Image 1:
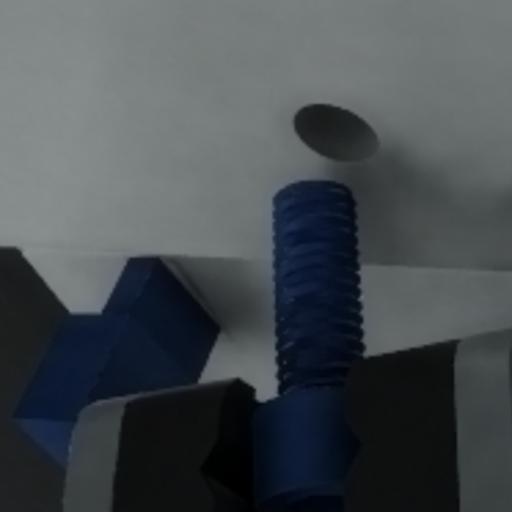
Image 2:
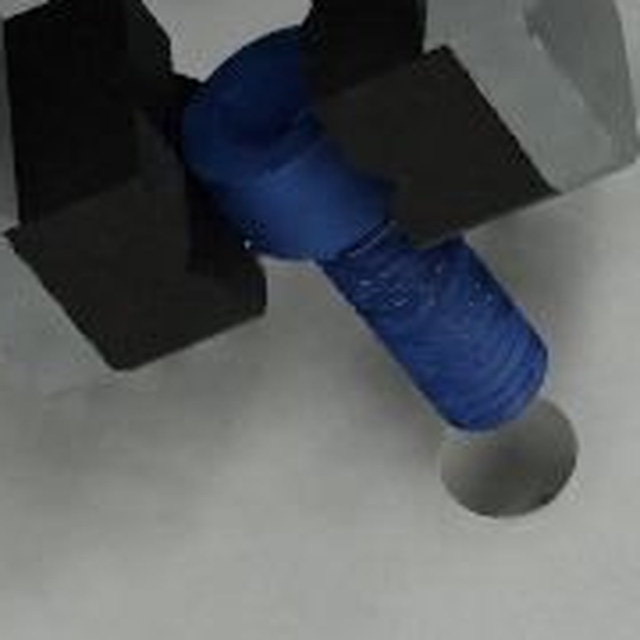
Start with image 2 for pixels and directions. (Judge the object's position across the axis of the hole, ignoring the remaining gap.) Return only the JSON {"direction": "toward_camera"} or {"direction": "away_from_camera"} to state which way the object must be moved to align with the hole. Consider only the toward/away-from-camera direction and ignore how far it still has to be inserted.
{"direction": "toward_camera"}
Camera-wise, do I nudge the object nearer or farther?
nearer
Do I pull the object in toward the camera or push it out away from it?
Pull it in toward the camera, 1.5 mm.
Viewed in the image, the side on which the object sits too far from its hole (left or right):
Right
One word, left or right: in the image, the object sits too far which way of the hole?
right
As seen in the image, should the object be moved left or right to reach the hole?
Left
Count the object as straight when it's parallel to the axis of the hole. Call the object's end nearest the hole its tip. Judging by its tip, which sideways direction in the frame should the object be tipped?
Left
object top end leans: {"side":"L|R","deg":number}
{"side":"L","deg":14.6}
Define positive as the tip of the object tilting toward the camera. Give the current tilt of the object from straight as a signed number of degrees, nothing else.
18.5
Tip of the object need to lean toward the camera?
No
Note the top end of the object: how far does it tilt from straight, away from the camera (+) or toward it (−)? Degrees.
18.5°
